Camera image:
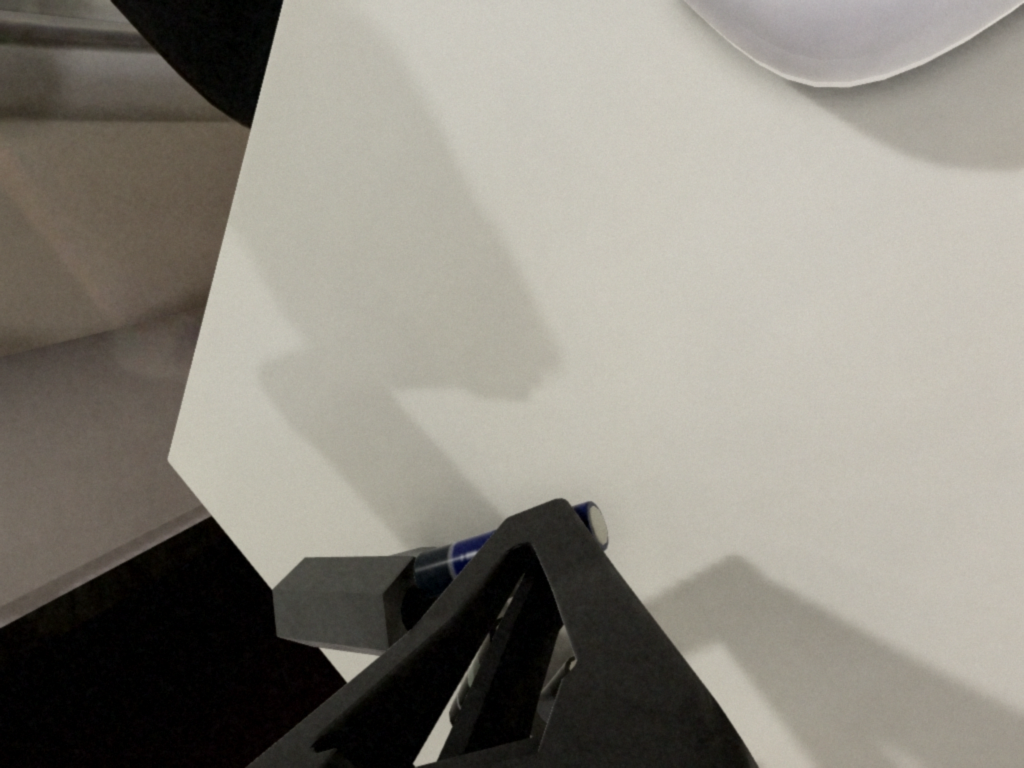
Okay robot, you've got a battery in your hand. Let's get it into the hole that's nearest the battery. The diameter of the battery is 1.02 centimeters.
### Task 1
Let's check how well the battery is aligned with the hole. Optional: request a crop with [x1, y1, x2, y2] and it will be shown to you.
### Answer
[330, 470, 510, 650]
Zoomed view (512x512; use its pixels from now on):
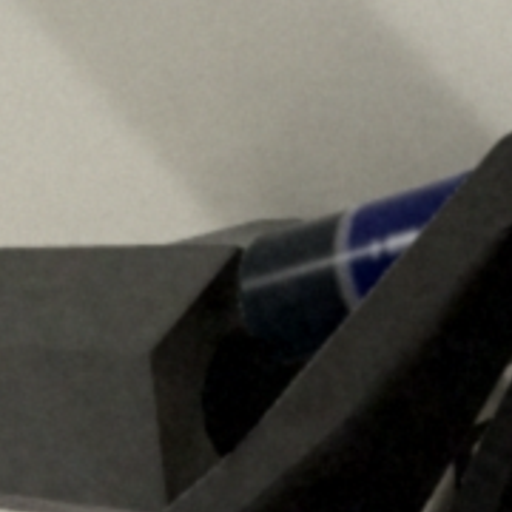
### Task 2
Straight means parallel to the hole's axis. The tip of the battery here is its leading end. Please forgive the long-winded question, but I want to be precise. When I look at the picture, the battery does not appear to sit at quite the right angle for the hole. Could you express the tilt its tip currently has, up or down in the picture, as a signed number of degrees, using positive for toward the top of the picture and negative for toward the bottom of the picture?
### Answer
-14°
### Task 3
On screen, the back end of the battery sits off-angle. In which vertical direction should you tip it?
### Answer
Down
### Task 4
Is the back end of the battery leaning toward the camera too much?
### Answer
No
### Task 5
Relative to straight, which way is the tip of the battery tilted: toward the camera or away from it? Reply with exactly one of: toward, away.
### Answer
toward
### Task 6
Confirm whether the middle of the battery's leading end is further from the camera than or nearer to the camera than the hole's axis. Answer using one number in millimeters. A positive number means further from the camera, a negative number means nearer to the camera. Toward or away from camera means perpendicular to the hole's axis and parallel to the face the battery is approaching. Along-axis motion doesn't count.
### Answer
-2.7
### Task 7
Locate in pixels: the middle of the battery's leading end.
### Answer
x=266, y=300
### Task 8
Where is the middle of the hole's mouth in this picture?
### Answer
x=257, y=394
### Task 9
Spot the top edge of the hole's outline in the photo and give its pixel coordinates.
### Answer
x=263, y=318
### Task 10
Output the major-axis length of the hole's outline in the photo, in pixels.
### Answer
153 px
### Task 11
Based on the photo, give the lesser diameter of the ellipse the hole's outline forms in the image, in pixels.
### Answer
106 px
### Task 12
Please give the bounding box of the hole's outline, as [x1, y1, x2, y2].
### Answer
[201, 318, 310, 471]
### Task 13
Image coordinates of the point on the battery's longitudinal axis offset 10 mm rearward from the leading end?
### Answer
x=368, y=271
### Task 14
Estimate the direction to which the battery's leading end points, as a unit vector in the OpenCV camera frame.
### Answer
[-0.85, 0.35, 0.39]
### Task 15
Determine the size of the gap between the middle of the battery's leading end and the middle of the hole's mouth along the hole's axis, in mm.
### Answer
3.2 mm
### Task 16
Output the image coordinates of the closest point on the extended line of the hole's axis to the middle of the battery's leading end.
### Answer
x=284, y=396
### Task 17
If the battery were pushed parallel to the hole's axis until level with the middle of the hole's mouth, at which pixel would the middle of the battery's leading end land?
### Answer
x=240, y=300
